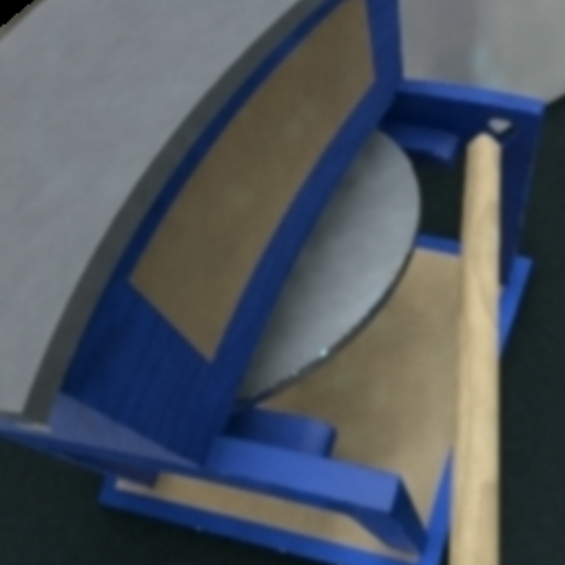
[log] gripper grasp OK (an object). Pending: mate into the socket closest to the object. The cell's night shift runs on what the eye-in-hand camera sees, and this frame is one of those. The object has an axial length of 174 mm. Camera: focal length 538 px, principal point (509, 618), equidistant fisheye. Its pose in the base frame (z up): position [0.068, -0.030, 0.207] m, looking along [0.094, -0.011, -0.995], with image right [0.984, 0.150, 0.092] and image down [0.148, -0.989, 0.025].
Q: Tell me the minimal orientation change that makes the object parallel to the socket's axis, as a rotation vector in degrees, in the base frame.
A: [7, -1, -15]
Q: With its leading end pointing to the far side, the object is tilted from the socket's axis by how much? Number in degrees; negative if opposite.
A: 11
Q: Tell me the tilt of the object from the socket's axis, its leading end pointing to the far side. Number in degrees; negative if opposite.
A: 11
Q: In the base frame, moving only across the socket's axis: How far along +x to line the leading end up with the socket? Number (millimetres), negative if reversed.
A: 0.5
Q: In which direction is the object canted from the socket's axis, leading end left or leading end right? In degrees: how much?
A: 12 deg left
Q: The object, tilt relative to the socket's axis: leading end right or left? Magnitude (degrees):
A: 12 deg left
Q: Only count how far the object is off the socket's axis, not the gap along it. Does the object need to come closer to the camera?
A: No.
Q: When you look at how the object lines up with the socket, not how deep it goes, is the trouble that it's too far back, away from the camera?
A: No
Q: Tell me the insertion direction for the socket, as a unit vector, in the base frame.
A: [0.11, 0.99, 0.01]
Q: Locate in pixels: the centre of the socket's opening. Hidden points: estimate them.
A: (498, 133)
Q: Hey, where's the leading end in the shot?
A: (484, 138)
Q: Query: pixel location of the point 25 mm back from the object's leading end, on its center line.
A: (481, 191)
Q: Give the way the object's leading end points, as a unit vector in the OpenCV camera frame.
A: [0.00, -1.00, 0.09]
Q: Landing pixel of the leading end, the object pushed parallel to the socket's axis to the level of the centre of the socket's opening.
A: (499, 109)
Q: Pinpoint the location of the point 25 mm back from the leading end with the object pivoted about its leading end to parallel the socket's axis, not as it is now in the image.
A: (454, 197)
